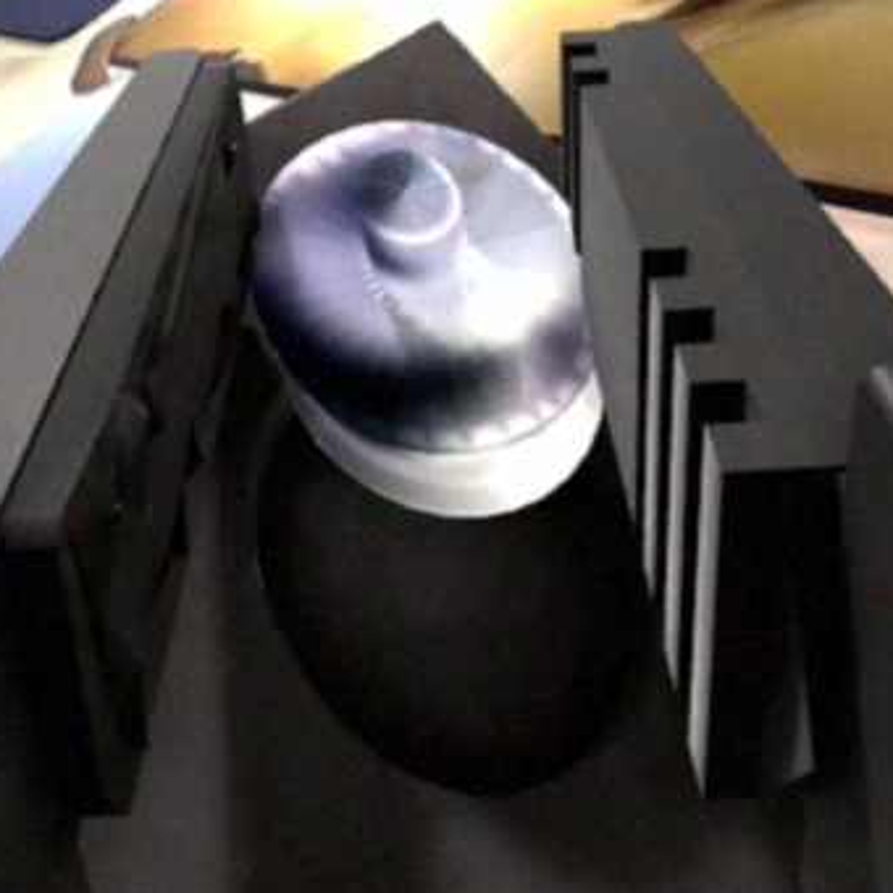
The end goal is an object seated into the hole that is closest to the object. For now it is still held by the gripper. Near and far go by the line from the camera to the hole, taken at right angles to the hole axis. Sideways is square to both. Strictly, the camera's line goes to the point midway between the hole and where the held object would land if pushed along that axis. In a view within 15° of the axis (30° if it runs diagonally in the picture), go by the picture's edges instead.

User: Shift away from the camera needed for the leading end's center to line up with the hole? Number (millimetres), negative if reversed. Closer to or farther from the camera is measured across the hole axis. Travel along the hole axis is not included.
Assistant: -10.0
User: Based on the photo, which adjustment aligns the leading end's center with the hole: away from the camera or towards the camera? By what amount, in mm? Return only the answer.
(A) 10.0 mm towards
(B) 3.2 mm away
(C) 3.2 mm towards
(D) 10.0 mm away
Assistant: A
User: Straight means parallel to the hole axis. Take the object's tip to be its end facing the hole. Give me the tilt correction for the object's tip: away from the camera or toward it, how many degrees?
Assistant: Away from the camera, 3.8°
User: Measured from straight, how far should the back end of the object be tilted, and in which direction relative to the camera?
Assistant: 3.8°, toward the camera
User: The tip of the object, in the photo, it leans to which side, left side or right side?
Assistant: right
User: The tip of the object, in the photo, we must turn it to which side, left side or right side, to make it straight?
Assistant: left
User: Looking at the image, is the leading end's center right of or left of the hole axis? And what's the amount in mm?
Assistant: left, 5.3 mm
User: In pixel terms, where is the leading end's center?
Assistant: (435, 339)
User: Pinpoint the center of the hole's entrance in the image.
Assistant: (455, 524)
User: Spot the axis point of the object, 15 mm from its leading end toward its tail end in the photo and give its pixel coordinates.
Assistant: (422, 220)
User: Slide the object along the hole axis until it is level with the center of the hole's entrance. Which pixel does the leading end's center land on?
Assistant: (432, 351)
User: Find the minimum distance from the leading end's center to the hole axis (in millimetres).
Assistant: 11.3 mm
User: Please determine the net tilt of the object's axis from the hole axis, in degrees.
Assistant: 10.6°
